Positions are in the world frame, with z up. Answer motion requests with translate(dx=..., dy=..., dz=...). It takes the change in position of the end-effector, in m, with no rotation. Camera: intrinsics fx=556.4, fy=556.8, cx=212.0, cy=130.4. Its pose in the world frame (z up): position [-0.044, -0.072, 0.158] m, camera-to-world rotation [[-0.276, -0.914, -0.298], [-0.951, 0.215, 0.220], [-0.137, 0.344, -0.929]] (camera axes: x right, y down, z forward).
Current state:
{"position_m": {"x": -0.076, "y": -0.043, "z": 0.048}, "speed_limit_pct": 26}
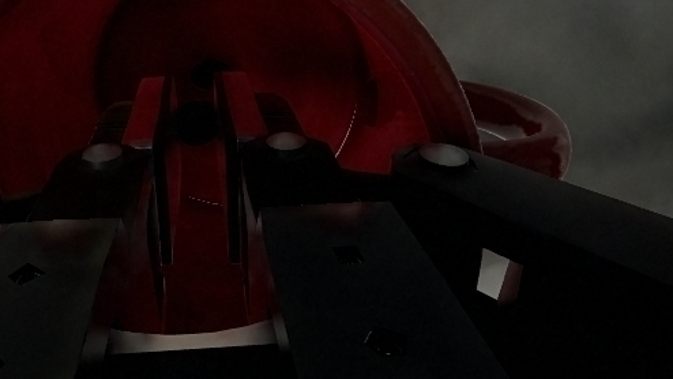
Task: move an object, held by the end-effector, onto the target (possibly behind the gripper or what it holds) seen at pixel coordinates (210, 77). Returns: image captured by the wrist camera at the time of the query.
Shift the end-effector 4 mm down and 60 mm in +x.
translate(dx=0.060, dy=0.000, dz=-0.004)
